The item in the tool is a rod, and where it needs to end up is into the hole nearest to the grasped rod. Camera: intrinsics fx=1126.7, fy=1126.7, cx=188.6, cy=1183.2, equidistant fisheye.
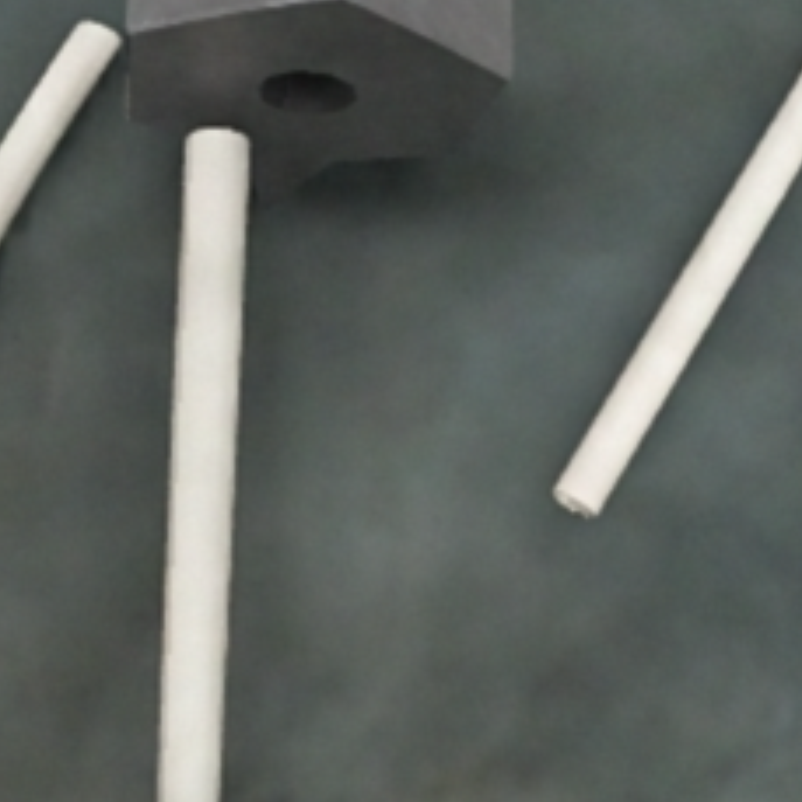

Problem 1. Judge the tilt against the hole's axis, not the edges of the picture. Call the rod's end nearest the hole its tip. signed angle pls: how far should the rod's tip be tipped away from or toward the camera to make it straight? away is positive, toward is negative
+1.5°
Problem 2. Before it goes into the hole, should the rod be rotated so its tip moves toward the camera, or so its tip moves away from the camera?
It should be rotated so its tip moves away from the camera.
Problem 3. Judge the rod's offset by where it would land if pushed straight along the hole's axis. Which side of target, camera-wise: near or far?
Far.
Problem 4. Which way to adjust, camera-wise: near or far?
Near.
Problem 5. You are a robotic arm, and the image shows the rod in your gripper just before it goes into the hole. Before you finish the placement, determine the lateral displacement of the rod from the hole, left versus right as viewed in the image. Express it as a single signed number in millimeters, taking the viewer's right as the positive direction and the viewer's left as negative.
-7 mm
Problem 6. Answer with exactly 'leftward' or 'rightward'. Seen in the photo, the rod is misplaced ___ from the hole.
leftward
